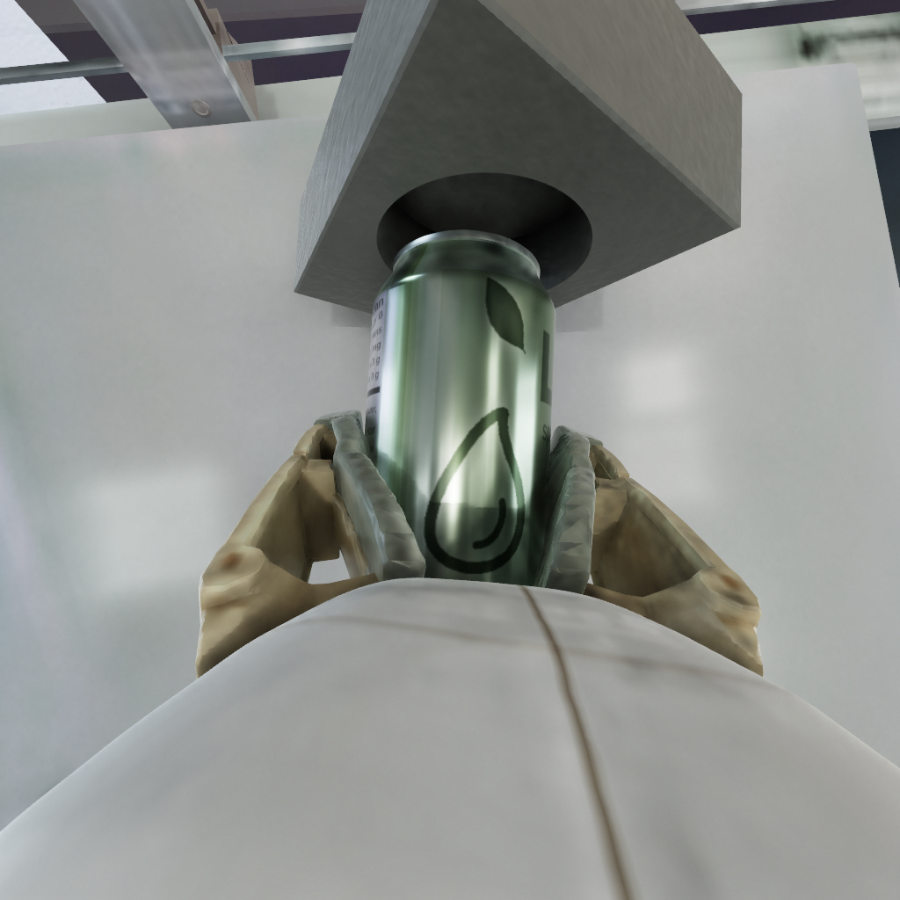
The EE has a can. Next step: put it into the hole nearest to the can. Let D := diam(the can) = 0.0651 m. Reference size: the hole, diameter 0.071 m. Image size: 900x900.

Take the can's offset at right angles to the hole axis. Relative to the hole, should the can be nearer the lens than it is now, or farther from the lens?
Nearer

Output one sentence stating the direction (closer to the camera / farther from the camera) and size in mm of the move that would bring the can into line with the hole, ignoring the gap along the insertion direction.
Move it 9.3 mm closer to the camera.
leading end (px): (465, 275)
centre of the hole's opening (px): (481, 255)
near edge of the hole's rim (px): (488, 172)
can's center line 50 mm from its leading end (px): (458, 409)
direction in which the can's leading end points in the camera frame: [0.05, -1.00, 0.05]
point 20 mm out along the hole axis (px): (479, 312)
